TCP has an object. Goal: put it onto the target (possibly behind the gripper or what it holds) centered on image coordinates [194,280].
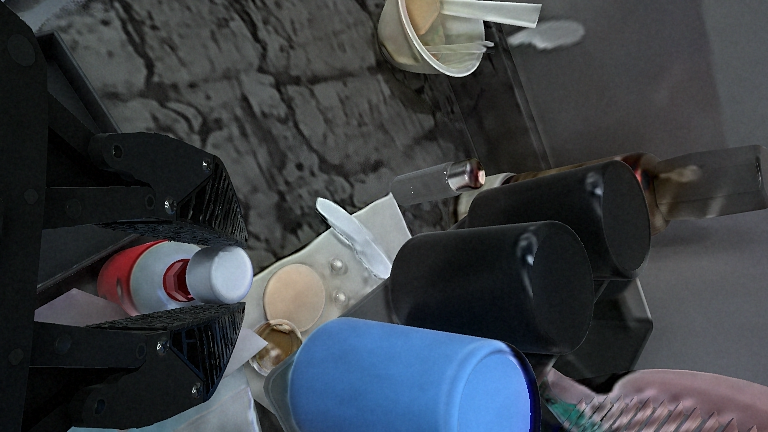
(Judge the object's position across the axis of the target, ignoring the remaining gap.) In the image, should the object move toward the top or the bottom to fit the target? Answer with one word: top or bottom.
bottom
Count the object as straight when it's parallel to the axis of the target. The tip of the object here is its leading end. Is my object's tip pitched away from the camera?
No.
